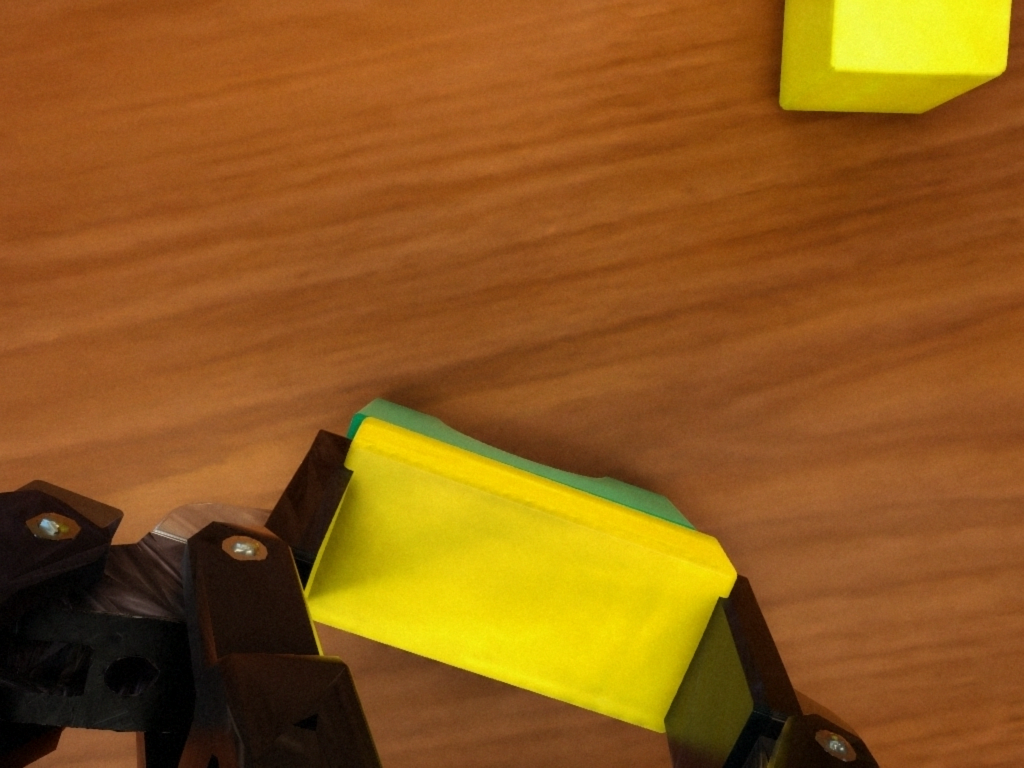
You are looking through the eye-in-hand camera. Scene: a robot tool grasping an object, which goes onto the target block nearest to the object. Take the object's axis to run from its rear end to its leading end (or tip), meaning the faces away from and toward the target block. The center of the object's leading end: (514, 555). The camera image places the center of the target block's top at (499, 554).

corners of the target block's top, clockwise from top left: (353, 410), (702, 530), (642, 694), (295, 578)
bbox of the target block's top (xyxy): [295, 410, 702, 694]
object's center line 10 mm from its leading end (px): (515, 581)
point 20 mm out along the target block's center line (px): (500, 588)
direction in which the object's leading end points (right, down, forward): [-0.03, -0.22, 0.98]
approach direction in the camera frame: [-0.02, -0.07, 1.00]

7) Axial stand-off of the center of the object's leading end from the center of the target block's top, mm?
Can't tell exactly when looking along the axis: roughly 0 to 14 mm. A look from the side would settle it.
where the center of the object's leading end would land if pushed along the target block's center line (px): (513, 550)
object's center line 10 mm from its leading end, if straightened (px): (515, 572)

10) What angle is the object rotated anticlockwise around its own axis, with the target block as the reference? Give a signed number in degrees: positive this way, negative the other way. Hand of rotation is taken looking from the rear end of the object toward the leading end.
-1

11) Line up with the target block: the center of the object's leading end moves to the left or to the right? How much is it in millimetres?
left, 2.3 mm

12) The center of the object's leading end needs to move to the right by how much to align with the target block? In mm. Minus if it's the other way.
-2.3

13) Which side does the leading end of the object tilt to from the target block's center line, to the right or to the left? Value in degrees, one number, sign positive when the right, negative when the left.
-1

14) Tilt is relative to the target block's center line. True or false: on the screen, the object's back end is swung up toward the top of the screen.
False

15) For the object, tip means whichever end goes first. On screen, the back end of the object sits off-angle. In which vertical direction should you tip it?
Up
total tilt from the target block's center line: 8°
